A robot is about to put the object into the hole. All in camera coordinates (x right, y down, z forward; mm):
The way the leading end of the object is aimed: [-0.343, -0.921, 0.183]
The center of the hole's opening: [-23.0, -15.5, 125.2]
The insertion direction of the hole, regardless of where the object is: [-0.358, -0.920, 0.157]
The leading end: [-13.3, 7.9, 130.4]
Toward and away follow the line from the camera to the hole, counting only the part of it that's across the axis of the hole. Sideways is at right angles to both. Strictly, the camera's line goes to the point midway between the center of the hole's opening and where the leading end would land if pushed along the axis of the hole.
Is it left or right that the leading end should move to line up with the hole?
left

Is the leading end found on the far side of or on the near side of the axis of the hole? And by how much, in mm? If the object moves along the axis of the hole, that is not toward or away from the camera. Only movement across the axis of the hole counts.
8.9 mm to the far side

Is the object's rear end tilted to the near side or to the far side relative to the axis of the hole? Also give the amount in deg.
1° to the near side

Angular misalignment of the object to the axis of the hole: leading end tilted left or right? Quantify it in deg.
1° right
